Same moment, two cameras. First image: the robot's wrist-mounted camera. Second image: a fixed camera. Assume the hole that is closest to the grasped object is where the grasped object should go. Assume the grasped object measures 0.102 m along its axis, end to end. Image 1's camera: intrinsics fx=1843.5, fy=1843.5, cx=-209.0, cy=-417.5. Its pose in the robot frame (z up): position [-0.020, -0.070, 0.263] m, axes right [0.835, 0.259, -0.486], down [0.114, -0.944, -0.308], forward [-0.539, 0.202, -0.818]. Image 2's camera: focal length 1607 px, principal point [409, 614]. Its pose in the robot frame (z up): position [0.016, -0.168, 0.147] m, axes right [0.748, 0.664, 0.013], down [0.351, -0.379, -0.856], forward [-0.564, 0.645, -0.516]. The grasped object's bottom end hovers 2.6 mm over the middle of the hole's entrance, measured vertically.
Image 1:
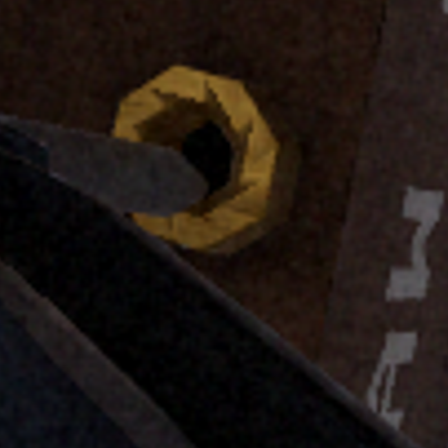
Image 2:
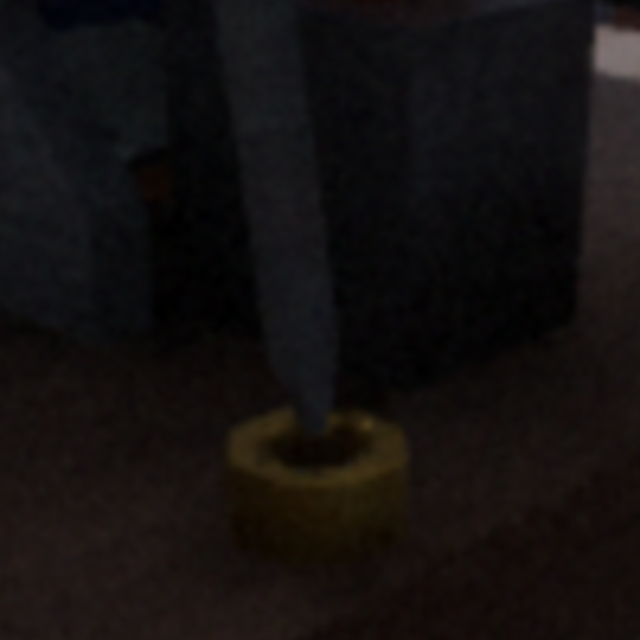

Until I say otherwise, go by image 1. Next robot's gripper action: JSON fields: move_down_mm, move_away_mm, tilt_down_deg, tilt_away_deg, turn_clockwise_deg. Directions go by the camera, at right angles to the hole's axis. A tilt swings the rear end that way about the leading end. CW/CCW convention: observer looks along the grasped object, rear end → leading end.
{"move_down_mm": -2.6, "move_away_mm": 1.8, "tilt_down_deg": 1, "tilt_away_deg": -9, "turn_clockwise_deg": 0}
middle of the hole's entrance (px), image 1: [189, 156]
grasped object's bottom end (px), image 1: [198, 187]
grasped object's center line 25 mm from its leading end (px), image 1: [61, 164]
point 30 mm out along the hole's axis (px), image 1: [75, 136]
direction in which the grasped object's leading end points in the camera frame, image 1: [0.61, 0.31, 0.73]
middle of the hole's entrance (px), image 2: [316, 443]
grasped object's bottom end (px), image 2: [314, 432]
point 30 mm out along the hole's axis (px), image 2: [310, 98]
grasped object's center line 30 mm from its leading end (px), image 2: [263, 69]
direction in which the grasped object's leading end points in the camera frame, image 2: [0.11, 0.90, 0.43]
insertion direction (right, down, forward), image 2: [-0.01, 0.86, 0.52]
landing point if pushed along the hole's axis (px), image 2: [315, 459]
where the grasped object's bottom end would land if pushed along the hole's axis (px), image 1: [206, 188]
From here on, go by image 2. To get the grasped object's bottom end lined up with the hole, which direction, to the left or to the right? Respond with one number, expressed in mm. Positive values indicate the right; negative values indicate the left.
0
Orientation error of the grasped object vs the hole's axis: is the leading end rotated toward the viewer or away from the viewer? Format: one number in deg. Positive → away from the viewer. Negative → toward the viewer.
-6
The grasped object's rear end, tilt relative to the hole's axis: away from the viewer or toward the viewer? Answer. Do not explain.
away
